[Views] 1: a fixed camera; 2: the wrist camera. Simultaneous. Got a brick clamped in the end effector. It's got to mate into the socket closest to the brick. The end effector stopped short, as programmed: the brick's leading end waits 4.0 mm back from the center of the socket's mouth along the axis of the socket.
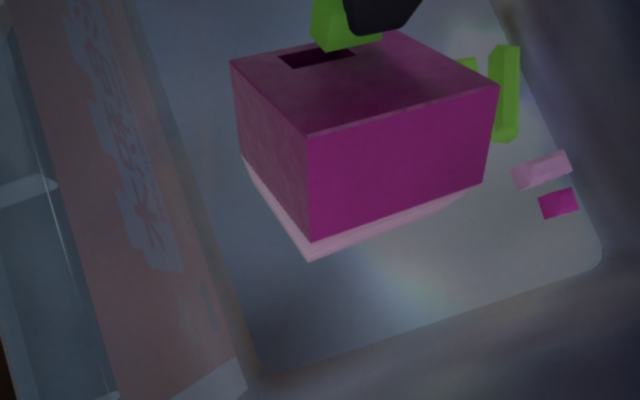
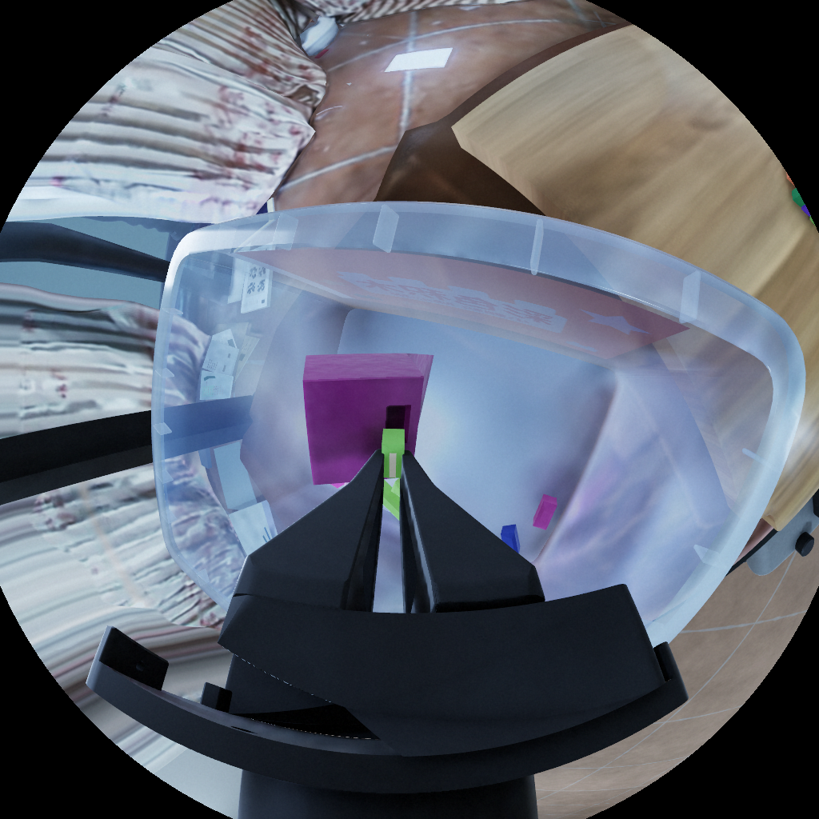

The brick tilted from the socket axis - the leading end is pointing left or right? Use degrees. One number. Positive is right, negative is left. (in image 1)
-8

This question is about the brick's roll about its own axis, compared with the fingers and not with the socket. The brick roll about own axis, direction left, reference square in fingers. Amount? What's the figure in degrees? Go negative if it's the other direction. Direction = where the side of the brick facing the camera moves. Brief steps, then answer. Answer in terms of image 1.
Across its leading end, its midline runs from (317, 43) to (372, 31)
Square in the fingers, that would run from (316, 43) to (372, 32)
So it's rolled about 1° right
Answer: -1

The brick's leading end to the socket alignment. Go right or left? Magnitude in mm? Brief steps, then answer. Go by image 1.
Leading end at (345, 37), socket at (317, 55)
Gap along the axis ≈ 4.0 mm
Pushed straight in, it lands at (345, 53)
Its miss has a component of 28.2 px right
Scale that way ≈ 3.98 px/mm
Offset = 28.2 / 3.98 = 7.1 mm
Answer: left, 7.1 mm

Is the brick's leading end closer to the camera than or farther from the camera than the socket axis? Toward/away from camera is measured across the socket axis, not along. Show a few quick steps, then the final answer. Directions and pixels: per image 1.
Image 1: leading end at (345, 37), socket at (317, 55)
Image 2: leading end at (393, 446), socket at (397, 425)
Let g be the gap along the axis, d the offset away from image 1's camera, and s the offset to the right in image 1
s ≈ 7.1 mm
In image 1 it looks 4.2 mm out along the axis: 0.93 g + 0.37 d - 0.01 s = 4.2
In image 2 it looks -4.7 mm across the axis (right is positive): 0.62 d - 0.79 s = -4.7
Solving: g = 4.0 mm, d = 1.5 mm
Answer: farther

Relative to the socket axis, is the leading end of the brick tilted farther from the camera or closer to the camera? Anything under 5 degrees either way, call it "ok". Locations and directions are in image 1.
farther

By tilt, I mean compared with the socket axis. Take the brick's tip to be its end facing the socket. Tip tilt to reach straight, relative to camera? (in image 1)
12° toward the camera.
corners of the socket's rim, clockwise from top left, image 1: (277, 56), (338, 43), (357, 55), (293, 69)
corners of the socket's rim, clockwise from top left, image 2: (386, 405), (411, 404), (407, 442), (384, 444)
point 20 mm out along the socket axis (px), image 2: (411, 456)
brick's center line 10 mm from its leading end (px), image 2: (392, 462)
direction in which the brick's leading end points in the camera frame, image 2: [-0.02, -0.50, 0.87]
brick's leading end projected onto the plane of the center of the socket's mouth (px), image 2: (391, 440)

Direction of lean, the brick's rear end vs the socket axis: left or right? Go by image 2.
left

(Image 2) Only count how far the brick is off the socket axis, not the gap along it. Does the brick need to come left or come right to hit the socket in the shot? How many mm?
Right, 4.5 mm

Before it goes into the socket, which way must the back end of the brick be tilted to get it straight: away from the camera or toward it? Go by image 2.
The back end must be tilted 4° away from the camera.

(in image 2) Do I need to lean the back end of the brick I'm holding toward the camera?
No.
